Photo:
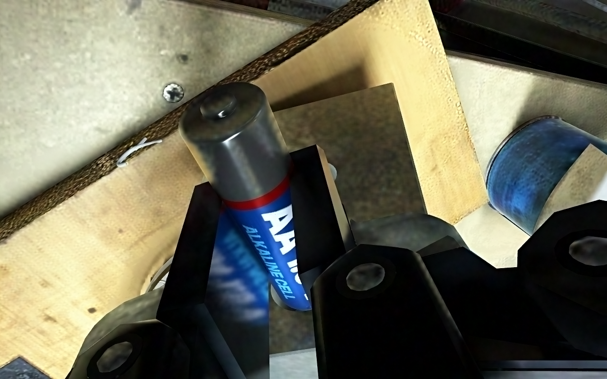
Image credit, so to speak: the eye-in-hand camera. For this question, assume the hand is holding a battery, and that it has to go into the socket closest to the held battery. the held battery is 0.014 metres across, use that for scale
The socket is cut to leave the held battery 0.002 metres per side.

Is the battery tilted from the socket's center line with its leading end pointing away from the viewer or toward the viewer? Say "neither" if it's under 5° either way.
away

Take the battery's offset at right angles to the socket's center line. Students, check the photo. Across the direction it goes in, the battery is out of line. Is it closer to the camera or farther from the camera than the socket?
Closer

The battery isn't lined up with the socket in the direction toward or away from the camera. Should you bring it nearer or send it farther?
Farther

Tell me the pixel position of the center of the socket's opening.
[305, 280]

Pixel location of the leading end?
[308, 282]

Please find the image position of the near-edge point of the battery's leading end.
[319, 307]

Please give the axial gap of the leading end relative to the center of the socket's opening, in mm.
8

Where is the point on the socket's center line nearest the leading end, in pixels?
[295, 257]

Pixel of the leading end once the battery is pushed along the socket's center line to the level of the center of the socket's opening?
[318, 305]
